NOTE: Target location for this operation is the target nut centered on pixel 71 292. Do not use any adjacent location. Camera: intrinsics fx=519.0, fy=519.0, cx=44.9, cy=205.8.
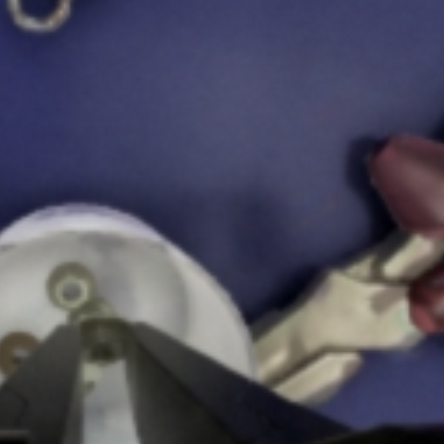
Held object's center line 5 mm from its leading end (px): (102, 353)
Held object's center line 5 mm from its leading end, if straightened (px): (101, 341)
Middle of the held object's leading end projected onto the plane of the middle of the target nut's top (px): (93, 288)
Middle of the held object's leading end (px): (100, 331)
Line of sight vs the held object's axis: 59°
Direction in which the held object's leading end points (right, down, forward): [-0.01, -0.71, 0.70]
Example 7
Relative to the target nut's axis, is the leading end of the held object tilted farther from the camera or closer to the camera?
Closer
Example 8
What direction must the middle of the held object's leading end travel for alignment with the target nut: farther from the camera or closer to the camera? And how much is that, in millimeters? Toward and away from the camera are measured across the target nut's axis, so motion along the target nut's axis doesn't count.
Farther, 0.6 mm
